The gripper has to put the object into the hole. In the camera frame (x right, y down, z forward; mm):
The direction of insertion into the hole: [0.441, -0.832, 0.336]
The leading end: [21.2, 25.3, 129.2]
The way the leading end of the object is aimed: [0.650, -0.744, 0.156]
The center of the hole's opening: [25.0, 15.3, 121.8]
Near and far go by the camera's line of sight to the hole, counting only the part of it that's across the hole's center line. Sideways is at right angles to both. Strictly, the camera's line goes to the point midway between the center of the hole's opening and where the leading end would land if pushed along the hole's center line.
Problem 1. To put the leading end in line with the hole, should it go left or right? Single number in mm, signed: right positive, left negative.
+1
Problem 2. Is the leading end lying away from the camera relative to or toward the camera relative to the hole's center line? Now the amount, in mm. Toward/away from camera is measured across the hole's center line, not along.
Away, 11 mm
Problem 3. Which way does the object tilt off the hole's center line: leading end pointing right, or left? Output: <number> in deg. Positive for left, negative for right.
-15
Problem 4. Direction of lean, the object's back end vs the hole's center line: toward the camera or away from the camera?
Away
